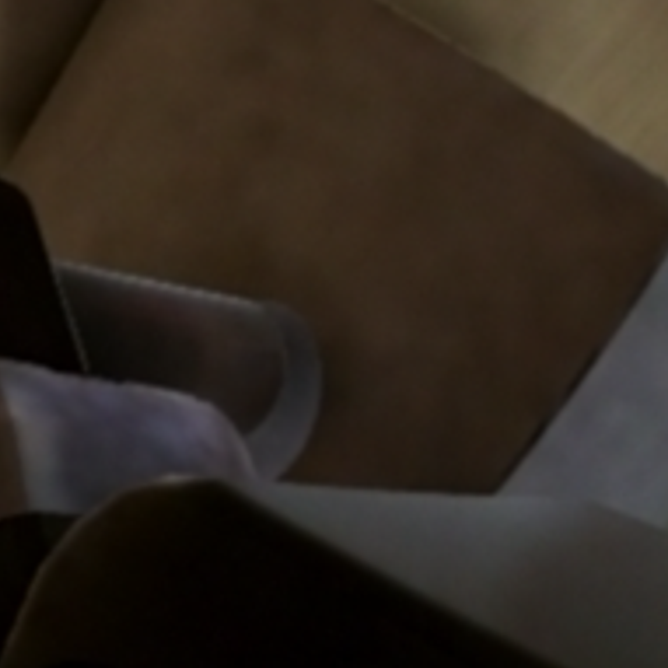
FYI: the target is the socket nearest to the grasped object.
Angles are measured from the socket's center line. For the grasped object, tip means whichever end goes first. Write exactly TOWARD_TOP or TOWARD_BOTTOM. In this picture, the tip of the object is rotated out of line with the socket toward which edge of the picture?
TOWARD_TOP
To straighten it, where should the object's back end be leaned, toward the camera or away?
It should be leaned away from the camera.
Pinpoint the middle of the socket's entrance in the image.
(244, 398)
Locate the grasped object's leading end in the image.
(233, 371)
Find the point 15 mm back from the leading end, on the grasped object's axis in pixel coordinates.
(124, 356)
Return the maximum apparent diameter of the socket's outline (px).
201 px
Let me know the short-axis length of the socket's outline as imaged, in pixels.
138 px
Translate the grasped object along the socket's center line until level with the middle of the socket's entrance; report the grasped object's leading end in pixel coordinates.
(250, 375)
